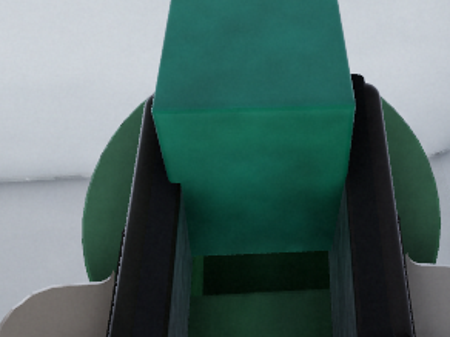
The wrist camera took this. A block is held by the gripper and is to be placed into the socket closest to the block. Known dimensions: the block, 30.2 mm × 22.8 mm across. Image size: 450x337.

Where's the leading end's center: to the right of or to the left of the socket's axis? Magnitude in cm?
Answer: 0.0 cm

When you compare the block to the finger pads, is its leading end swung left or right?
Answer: right

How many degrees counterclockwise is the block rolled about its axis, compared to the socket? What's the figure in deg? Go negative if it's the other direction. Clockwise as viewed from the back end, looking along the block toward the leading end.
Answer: 0

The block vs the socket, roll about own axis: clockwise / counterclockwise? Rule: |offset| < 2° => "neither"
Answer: neither

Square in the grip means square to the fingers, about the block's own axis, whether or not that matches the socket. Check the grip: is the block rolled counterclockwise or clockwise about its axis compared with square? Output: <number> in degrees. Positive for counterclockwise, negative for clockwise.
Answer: 1

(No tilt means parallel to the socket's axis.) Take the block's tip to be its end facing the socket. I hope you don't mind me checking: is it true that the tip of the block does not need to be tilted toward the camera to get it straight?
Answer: Yes

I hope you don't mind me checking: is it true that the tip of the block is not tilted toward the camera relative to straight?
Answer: No

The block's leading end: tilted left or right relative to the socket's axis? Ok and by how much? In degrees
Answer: left, 1°

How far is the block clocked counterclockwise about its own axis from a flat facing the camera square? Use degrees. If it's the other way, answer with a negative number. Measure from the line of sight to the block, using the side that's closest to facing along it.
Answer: -2

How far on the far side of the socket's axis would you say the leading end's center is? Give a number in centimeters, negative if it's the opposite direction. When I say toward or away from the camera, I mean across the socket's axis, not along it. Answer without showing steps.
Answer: 0.1

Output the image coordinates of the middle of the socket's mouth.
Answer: (263, 197)

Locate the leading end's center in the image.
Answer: (262, 172)

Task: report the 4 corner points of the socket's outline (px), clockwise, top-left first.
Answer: (195, 120), (325, 115), (342, 287), (187, 296)

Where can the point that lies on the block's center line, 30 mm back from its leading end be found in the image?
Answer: (255, 36)

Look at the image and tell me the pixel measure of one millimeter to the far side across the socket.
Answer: 5.3

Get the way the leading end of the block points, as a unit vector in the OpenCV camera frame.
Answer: [-0.01, 0.72, 0.70]

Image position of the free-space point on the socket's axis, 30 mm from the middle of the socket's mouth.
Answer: (255, 114)

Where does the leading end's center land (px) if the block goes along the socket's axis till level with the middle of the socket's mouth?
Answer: (264, 193)
